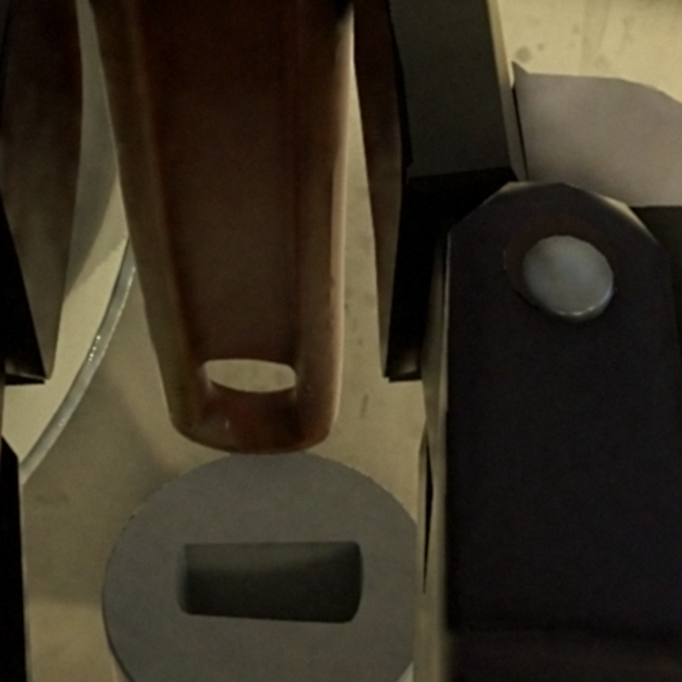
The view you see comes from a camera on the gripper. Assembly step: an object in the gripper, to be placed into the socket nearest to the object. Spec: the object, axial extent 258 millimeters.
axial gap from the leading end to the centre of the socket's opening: 35.0 mm
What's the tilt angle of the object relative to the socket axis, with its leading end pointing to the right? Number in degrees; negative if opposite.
0
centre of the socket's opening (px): (269, 582)
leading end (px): (255, 431)
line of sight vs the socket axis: 34°
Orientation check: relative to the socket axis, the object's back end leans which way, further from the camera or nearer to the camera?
nearer
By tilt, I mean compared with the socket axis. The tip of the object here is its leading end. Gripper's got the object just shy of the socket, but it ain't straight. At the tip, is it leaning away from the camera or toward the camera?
Away
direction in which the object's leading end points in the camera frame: [0.01, 0.55, 0.84]
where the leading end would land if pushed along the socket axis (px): (267, 597)
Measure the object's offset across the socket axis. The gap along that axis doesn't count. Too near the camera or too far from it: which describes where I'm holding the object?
Too near the camera.
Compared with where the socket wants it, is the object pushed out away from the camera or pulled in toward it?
Pulled in
